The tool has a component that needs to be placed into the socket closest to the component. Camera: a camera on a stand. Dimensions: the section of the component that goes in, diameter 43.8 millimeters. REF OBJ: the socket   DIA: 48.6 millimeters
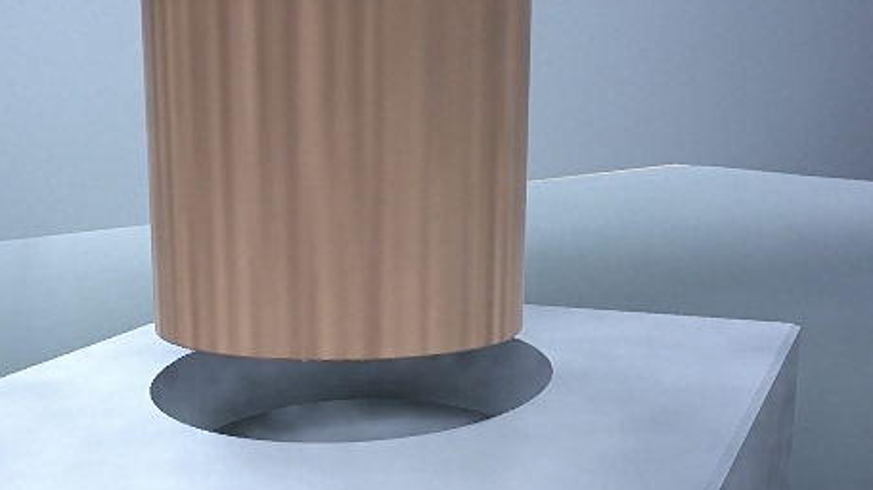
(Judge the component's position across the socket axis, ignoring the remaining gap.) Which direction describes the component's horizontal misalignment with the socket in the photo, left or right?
Left

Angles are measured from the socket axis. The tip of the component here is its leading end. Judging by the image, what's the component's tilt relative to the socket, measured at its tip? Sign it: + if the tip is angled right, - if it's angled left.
-3°

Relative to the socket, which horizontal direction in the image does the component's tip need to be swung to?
Right

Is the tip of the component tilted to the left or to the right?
The tip is tilted to the left.

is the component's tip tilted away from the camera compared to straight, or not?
no
